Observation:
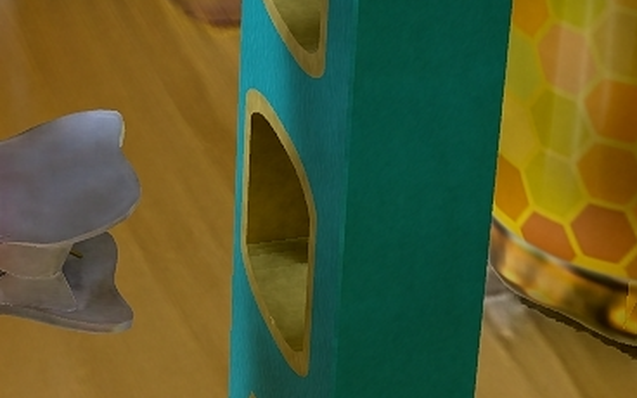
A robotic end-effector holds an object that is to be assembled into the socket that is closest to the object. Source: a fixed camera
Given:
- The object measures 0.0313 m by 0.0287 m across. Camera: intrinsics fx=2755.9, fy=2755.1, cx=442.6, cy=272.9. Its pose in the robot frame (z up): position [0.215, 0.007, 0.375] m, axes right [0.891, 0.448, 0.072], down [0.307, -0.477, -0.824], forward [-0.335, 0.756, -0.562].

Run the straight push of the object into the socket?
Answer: Not yet. Swing the object's back end 3° down in the image and 3° closer to the camera, pivoting on its leading end. Roll it 8° counterclockwise, as seen from its back end. Move the object 5 mm down in the image and 3 mm farther from the camera. Then push it straight in.
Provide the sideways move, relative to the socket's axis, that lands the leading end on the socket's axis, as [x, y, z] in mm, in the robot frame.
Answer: [0.5, -0.5, -5.9]
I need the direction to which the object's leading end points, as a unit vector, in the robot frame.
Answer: [0.74, 0.67, -0.01]
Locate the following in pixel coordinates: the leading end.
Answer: (129, 219)
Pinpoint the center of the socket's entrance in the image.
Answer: (276, 231)
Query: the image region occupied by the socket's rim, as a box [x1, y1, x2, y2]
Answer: [246, 111, 309, 353]
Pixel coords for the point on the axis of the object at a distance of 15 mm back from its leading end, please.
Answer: (36, 226)
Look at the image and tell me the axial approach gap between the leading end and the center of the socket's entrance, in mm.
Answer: 25 mm
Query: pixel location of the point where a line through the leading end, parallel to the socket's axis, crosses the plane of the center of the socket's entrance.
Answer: (276, 200)
